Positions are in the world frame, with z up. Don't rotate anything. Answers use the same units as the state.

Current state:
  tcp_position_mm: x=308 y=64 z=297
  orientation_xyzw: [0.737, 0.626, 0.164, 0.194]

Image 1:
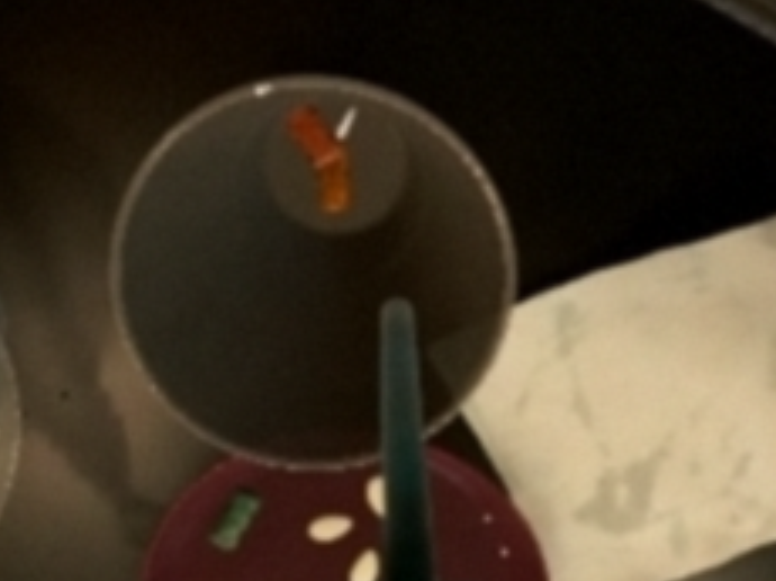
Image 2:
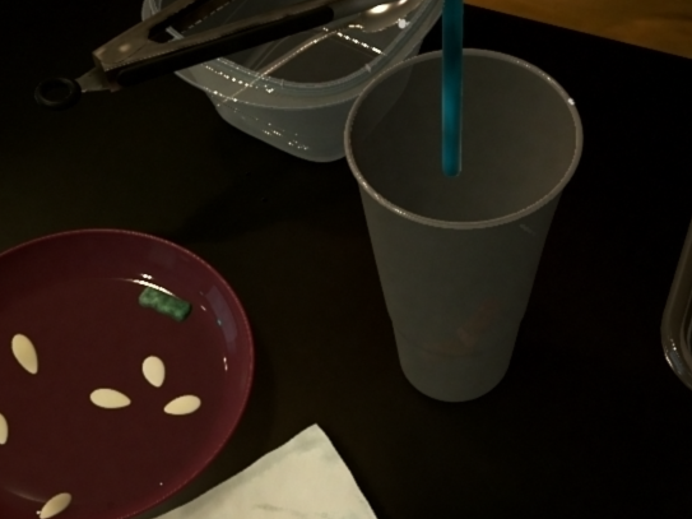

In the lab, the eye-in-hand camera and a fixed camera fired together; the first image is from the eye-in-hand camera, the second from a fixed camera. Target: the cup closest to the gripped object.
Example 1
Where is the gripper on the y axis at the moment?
64

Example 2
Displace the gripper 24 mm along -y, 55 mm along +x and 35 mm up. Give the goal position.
x=363 y=40 z=332

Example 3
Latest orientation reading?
[0.737, 0.626, 0.164, 0.194]
